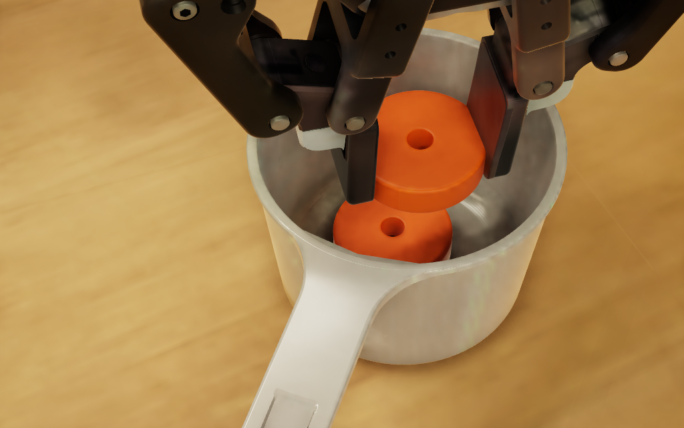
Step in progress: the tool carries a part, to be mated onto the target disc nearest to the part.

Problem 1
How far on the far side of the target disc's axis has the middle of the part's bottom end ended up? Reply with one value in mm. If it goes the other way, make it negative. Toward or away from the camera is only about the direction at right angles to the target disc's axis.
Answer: -0.4
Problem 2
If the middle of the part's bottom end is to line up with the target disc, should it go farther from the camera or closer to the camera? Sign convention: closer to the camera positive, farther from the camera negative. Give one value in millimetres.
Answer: -0.4
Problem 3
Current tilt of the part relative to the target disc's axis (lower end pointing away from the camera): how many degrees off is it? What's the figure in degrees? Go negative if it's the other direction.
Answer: 0
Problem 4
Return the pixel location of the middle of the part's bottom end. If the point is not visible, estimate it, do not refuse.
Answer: (418, 161)
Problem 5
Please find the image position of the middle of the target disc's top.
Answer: (392, 228)
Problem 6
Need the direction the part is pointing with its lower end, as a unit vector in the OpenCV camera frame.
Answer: [0.01, 0.59, 0.81]
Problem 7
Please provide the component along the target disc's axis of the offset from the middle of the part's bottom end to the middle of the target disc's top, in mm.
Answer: 33.0
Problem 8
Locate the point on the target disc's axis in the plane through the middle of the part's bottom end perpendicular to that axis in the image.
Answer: (394, 159)
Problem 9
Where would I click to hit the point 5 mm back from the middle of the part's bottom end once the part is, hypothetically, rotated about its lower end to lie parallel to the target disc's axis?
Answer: (419, 150)
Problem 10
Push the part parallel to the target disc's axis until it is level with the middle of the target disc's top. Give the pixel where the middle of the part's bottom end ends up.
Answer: (415, 230)
